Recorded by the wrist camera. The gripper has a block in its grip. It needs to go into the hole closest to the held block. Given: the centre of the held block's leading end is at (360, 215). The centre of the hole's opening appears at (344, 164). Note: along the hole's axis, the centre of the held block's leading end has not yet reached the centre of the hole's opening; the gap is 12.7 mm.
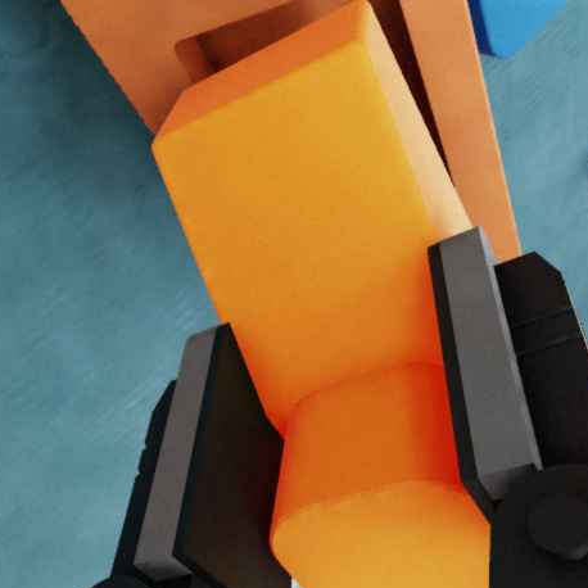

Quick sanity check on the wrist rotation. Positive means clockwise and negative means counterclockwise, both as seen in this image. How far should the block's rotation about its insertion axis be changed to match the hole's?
8°
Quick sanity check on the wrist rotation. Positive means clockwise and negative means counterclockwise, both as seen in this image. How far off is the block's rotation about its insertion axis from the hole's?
-8°
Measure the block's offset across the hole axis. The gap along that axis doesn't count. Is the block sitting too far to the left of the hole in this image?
No
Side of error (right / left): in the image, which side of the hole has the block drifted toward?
Right
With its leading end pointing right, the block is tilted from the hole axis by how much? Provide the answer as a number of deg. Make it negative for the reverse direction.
4
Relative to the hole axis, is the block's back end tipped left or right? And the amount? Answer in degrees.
Left, 4°
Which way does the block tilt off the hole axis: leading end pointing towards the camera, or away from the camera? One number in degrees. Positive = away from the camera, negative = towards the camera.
17
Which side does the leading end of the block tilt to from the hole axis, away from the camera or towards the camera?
Away
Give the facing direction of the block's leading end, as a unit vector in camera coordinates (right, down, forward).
[0.11, -0.61, 0.78]
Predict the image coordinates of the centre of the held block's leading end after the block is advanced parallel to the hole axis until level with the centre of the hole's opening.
(357, 163)
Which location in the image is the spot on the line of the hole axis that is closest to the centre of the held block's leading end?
(347, 216)
